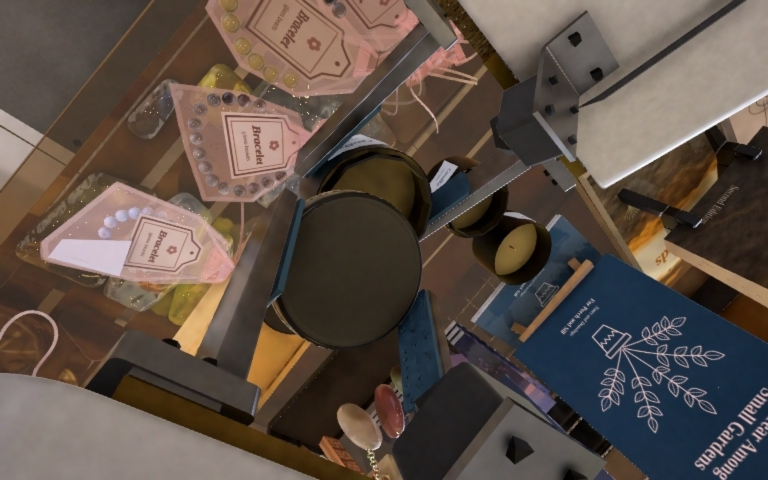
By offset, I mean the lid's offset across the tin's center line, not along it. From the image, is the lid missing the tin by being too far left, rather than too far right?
Yes
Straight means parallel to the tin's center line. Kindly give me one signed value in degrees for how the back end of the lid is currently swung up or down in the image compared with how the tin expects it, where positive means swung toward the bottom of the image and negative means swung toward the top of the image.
-16°
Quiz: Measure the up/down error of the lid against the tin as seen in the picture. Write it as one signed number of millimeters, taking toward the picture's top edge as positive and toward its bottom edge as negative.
-11.6 mm
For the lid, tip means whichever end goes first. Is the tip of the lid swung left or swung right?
It's swung left.
